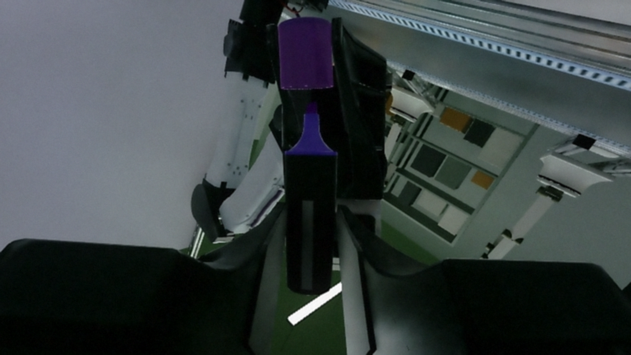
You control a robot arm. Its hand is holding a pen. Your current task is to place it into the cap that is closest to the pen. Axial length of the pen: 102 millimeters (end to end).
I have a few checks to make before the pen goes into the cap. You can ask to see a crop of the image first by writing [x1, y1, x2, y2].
[260, 50, 380, 170]
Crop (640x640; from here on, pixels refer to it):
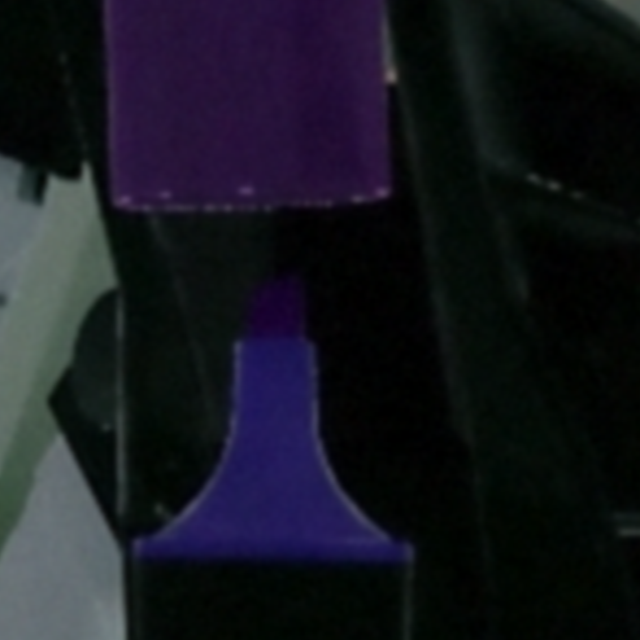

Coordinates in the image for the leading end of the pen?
[278, 274]

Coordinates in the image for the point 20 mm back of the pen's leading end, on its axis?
[274, 481]

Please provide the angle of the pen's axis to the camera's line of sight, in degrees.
79

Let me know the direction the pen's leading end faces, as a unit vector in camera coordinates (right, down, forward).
[0.02, -1.00, -0.07]

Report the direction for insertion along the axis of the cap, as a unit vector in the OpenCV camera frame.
[-0.03, -0.98, -0.21]

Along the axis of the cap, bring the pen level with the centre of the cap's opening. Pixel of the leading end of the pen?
[275, 198]

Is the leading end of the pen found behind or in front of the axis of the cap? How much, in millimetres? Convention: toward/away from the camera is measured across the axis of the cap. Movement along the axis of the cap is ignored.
Unclear from this view: somewhere between 8 mm in front and 9 mm behind. I'd look again from closer, or from another side.

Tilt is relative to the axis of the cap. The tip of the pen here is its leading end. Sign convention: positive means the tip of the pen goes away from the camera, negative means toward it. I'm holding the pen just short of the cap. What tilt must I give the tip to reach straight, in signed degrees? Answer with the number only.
-8

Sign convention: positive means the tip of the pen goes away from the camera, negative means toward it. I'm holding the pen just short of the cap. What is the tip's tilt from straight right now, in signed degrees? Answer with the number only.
8

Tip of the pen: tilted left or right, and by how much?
Right by 3°

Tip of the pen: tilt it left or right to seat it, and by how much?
Left by 3°
